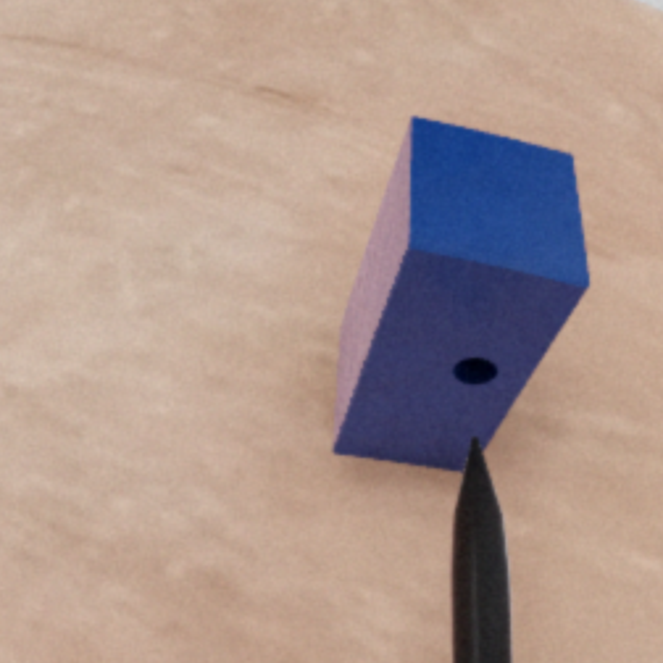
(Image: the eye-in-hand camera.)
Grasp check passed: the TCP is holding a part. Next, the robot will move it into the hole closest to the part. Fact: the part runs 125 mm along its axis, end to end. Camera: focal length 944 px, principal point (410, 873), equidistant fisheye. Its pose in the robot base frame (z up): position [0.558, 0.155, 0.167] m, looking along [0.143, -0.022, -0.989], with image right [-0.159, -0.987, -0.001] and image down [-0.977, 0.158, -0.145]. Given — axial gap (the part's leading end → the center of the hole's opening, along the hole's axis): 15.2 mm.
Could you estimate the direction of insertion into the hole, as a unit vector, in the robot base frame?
[0.99, -0.17, 0.00]

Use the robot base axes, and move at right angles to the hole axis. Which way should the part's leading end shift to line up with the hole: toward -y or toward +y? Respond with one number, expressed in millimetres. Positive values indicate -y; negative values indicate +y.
0.4

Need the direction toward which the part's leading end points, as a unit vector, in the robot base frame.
[0.98, -0.15, 0.12]

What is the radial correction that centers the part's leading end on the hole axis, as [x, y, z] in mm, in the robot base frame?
[-0.1, -0.4, -1.8]

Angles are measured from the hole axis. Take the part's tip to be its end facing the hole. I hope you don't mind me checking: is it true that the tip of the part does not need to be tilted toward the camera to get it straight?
Yes

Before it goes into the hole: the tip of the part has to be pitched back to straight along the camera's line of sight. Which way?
Away from the lens

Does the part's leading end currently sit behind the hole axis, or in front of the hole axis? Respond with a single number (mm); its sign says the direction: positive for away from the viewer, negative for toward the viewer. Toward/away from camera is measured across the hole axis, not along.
-1.8

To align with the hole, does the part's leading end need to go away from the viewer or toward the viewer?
Away
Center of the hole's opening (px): (475, 371)
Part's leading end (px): (475, 437)
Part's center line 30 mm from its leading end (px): (480, 615)
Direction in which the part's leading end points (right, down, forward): [-0.01, -1.00, 0.03]
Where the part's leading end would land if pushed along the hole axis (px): (473, 364)
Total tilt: 6.9°
